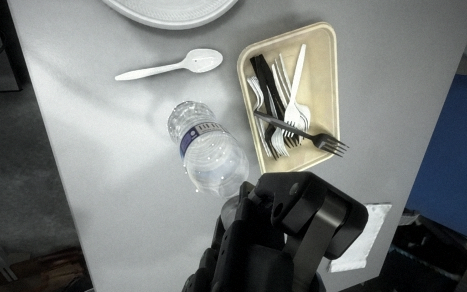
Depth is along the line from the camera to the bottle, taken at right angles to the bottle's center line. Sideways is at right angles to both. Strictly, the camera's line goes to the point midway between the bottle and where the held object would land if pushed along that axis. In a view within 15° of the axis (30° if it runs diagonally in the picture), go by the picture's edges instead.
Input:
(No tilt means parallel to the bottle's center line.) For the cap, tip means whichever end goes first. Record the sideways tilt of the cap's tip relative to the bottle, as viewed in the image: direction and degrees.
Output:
Right, 6°
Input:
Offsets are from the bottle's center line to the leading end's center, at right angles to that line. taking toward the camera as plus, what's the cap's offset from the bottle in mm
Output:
+3.8 mm
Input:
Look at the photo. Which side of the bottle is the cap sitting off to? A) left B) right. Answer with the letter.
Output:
A
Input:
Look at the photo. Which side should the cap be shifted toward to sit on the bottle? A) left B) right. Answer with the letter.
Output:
B
